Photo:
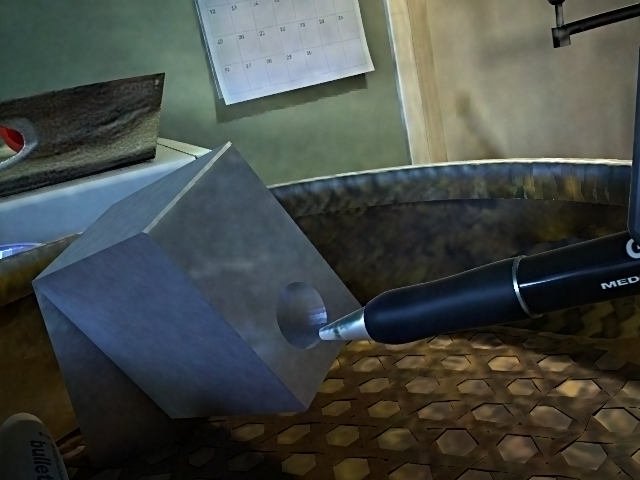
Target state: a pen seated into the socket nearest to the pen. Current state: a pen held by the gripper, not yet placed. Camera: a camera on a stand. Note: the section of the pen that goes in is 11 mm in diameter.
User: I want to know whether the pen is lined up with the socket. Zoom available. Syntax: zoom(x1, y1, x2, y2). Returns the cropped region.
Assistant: zoom(150, 140, 490, 480)
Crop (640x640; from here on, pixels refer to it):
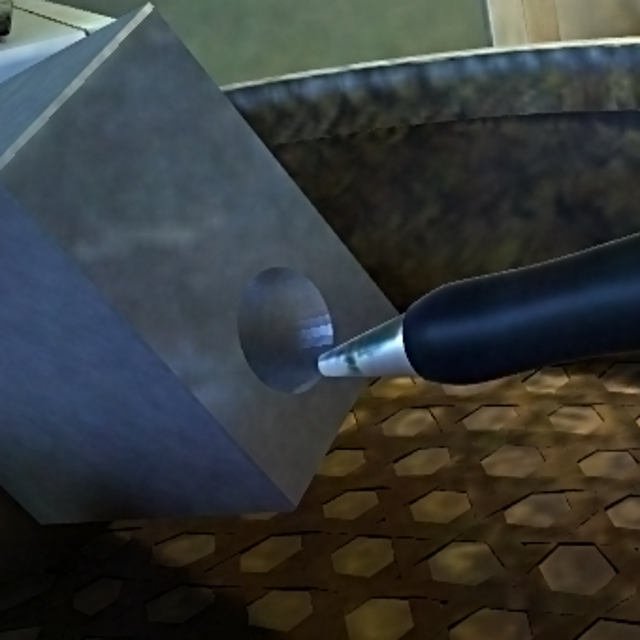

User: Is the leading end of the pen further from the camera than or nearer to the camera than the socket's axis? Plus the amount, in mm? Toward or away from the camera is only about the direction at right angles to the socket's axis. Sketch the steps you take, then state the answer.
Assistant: Leading end at [325, 365], socket at [286, 329]
Gap along the axis ≈ 9.9 mm
Pushed straight in, it lands at [269, 374]
Its miss has a component of 25.2 px nearer to the camera
Scale that way ≈ 6.01 px/mm
Offset = 25.2 / 6.01 = 4.2 mm
Answer: 4.2 mm nearer

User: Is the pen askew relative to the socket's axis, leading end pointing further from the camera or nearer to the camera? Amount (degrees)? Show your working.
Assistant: Leading end at [325, 365]
30 mm back along its center line: [546, 314]
If it were straight, that would be at [533, 329]
The difference has a component of 17.5 px further from the camera
At about 5.87 px/mm, that's 17.5 / 5.87 = 3.0 mm
Its back end leans asin(3.0 / 30) = 6° that way, so its leading end points nearer to the camera
Answer: 6° nearer
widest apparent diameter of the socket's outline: 128 px
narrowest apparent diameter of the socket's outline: 93 px
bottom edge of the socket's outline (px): [298, 393]
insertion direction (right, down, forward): [-0.69, 0.22, 0.69]
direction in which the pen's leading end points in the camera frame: [-0.75, 0.26, 0.61]
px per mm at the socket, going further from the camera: 5.9
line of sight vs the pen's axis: 50°
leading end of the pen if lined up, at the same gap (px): [342, 318]
